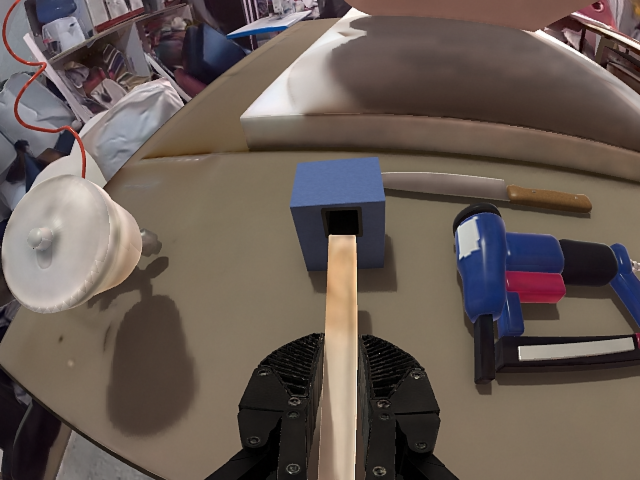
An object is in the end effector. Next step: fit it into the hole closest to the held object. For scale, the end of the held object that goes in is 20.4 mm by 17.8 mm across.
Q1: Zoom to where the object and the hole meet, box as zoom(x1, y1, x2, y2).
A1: zoom(240, 150, 480, 390)
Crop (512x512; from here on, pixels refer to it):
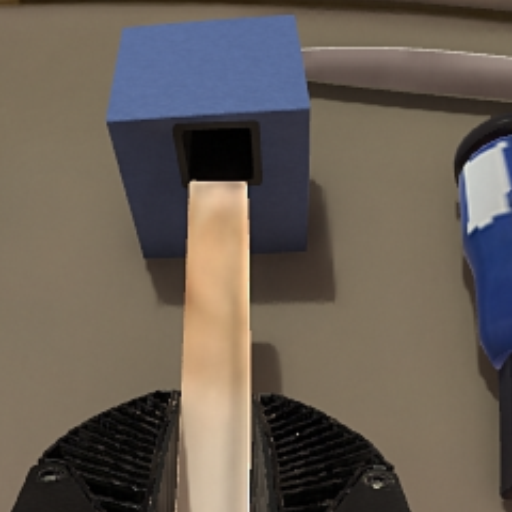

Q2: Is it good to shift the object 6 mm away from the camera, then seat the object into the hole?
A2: Not yet. Swing the object's back end 8.1° towards the camera, pivoting on its leading end. Roll it 3.1° counterclockwise, as seen from its back end. Then make that move, and guide it straight in.
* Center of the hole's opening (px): x=219, y=155
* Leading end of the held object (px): x=219, y=197
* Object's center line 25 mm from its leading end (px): x=218, y=268
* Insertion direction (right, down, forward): [0.05, -0.74, 0.67]
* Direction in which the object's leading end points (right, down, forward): [0.05, -0.83, 0.56]
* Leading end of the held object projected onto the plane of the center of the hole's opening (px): x=219, y=143
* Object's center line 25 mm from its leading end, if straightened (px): x=219, y=261
